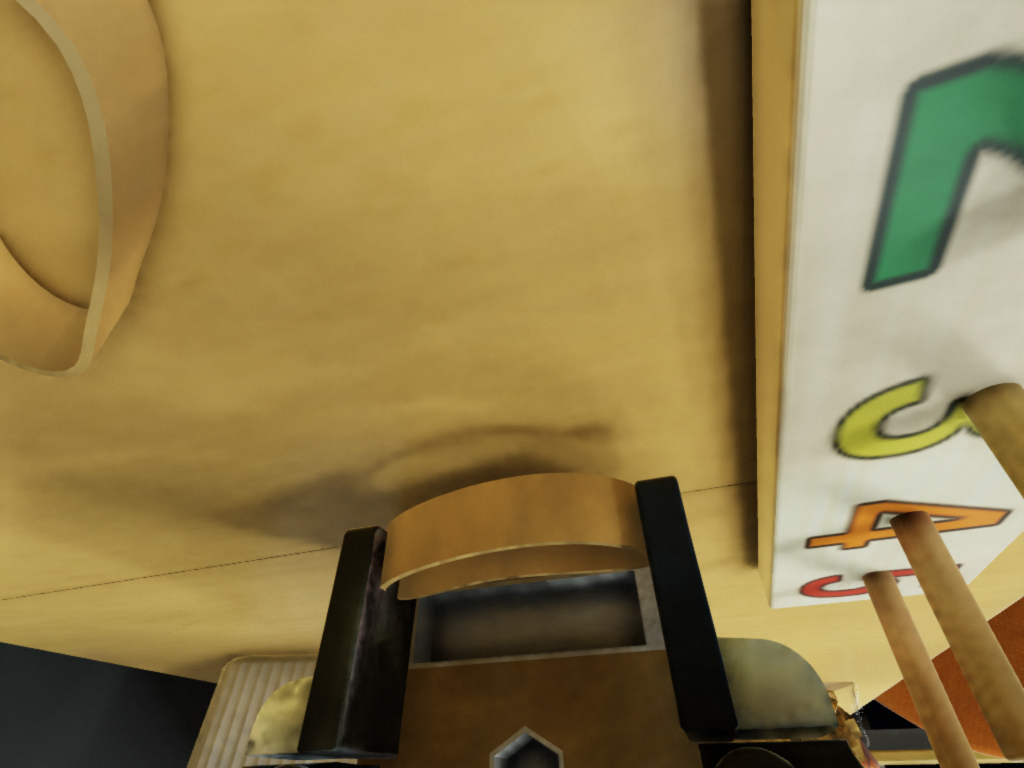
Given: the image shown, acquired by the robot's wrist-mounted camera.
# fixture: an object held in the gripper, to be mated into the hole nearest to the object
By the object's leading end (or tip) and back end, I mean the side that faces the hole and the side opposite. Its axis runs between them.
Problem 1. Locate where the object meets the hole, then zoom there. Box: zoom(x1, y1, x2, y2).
zoom(230, 178, 820, 768)
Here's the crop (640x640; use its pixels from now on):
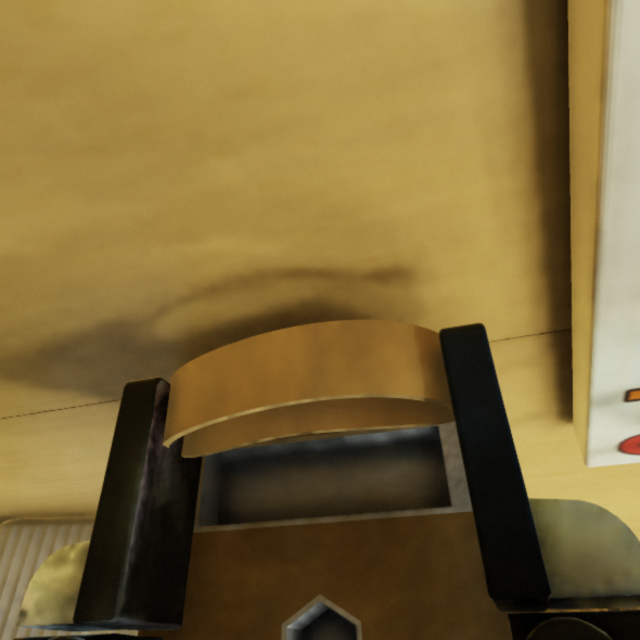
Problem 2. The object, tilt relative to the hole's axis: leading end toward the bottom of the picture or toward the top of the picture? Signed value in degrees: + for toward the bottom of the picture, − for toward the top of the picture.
0
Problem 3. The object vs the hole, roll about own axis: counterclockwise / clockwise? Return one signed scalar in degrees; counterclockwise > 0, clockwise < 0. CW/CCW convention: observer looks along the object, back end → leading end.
+1
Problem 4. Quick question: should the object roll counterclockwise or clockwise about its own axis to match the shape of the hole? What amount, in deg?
clockwise, 1 degree
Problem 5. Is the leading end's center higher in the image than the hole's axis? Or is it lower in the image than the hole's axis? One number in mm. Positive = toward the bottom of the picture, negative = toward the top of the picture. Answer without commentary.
-4
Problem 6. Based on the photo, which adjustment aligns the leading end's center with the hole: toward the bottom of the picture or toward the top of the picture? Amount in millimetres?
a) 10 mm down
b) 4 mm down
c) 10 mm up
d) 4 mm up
b
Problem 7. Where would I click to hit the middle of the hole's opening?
(317, 476)
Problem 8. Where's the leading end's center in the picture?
(312, 406)
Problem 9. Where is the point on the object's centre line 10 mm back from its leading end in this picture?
(295, 387)
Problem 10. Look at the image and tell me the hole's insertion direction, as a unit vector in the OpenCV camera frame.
[0.30, 0.60, 0.74]
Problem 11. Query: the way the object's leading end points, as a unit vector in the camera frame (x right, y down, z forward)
[0.30, 0.60, 0.74]
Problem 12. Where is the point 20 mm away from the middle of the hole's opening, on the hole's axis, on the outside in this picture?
(289, 452)
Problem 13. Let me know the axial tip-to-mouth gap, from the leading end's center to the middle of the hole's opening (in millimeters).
33 mm
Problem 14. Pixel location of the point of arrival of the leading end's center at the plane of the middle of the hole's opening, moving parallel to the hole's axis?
(353, 456)
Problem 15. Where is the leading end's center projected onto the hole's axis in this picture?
(266, 432)
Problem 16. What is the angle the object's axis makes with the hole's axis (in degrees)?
0 degrees
